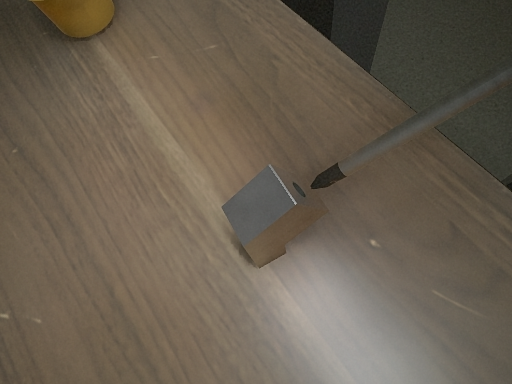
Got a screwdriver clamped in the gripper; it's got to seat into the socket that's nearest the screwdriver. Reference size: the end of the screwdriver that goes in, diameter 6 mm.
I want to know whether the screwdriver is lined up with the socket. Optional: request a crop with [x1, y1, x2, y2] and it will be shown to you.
[270, 130, 380, 240]
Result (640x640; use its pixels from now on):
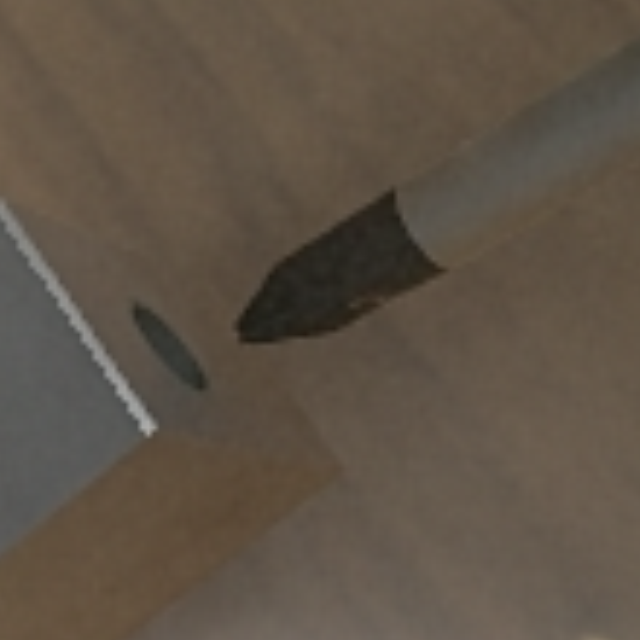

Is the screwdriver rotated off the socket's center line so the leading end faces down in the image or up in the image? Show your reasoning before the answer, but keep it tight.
Leading end at [242, 334]
20 mm back along its center line: [515, 174]
If it were straight, that would be at [500, 125]
The difference has a component of 46.3 px down in the image
At about 17.28 px/mm, that's 46.3 / 17.28 = 2.7 mm
Its tail end leans asin(2.7 / 20) = 8° that way, so its leading end points up in the image
Answer: Up

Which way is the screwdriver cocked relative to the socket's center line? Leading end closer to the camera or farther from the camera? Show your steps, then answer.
If it were straight, the screwdriver would be seen about 78° from end-on
It's seen about 63° from end-on
Its tail end leans 78 - 63 = 15° closer to the camera, so its leading end points farther from the camera
Answer: Farther

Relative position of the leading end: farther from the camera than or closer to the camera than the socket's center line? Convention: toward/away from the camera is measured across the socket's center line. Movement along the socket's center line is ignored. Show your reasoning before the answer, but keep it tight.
Leading end at [242, 334], socket at [170, 348]
Gap along the axis ≈ 2.6 mm
Pushed straight in, it lands at [210, 360]
Its miss has a component of 23.6 px farther from the camera
Scale that way ≈ 3.85 px/mm
Offset = 23.6 / 3.85 = 6.1 mm
Answer: Farther

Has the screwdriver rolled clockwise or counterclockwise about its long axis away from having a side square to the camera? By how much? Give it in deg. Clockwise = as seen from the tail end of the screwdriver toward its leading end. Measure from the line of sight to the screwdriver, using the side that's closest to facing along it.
Can't tell exactly from this view: probably between 27° clockwise and 2° counterclockwise. A closer look or another angle would help.

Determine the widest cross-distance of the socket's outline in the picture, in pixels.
110

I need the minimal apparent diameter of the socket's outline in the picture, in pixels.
27

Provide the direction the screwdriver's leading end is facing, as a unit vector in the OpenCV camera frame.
[-0.68, 0.45, 0.57]
